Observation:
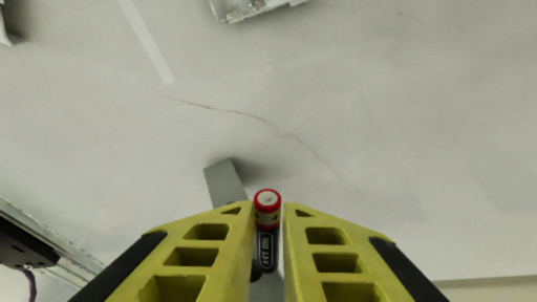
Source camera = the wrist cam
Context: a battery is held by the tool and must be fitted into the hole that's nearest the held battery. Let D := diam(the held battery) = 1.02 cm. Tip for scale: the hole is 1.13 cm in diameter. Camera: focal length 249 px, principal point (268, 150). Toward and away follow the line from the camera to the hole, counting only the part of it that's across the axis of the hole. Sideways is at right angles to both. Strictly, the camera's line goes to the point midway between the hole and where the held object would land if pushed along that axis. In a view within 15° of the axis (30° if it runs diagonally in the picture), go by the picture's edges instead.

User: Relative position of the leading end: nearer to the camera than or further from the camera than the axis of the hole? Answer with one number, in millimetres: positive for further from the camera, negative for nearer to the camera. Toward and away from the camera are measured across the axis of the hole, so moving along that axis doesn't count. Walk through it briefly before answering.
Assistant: Leading end at (267, 264), hole at (252, 270)
Gap along the axis ≈ 5.7 mm
Pushed straight in, it lands at (270, 269)
Its miss has a component of 10.4 px nearer to the camera
Scale that way ≈ 1.95 px/mm
Offset = 10.4 / 1.95 = 5.3 mm
=> -5.3

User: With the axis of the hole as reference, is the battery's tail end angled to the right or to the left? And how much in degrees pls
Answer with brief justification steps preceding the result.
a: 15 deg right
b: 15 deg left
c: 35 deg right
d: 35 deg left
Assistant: Leading end at (267, 264)
30 mm back along its center line: (267, 222)
If it were straight, that would be at (248, 229)
The difference has a component of 20.1 px to the right
At about 2.6 px/mm, that's 20.1 / 2.6 = 7.7 mm
Its tail end leans asin(7.7 / 30) = 15° that way, so its leading end points to the left
=> a
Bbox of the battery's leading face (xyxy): [256, 253, 278, 274]
